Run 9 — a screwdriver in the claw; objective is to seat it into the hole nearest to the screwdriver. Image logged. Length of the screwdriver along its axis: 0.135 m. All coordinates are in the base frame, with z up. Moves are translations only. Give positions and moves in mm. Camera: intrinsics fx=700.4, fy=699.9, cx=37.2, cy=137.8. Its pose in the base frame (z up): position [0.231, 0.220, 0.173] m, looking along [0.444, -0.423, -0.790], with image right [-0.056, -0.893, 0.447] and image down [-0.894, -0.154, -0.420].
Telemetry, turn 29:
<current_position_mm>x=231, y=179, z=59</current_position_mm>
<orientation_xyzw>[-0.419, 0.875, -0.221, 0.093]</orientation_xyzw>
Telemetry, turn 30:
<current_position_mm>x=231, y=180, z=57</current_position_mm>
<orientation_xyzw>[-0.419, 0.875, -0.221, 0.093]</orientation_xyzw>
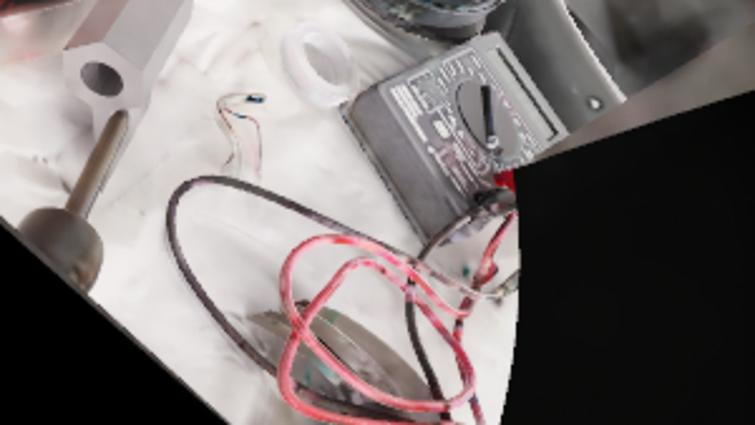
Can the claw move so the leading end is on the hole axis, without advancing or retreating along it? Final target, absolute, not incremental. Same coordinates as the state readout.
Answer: x=237, y=189, z=59
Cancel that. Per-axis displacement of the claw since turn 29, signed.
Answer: x=0, y=1, z=-2
